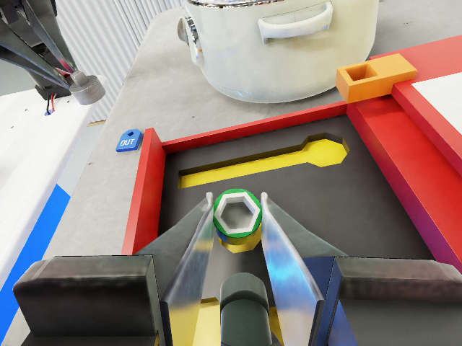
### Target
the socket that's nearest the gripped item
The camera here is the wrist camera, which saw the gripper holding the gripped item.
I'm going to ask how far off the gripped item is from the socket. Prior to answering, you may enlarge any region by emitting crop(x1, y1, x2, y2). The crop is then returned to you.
crop(180, 170, 290, 280)
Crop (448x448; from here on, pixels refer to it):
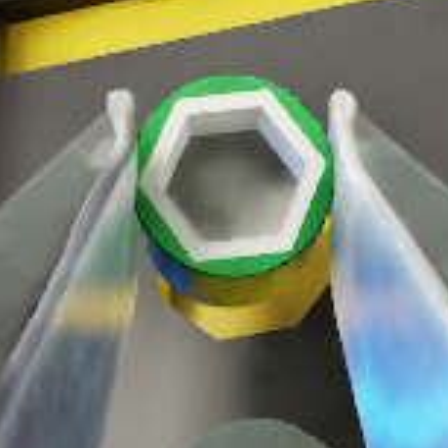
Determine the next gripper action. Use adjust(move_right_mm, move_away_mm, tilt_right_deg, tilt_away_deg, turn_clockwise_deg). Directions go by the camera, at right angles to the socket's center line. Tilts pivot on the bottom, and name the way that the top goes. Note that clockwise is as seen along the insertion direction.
adjust(0.8, 0.2, -5, 22, 0)
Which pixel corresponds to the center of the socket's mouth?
[246, 247]
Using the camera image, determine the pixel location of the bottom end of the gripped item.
[228, 218]
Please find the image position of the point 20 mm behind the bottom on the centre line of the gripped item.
[231, 181]
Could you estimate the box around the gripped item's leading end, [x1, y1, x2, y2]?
[142, 134, 315, 308]
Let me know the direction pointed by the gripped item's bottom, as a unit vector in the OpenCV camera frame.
[0.00, 0.37, 0.93]
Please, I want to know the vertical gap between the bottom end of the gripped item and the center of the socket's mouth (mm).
8.2 mm
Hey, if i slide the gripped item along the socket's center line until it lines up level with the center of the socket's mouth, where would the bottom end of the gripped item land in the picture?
[241, 250]
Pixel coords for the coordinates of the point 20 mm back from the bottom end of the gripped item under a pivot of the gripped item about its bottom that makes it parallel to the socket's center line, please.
[193, 129]
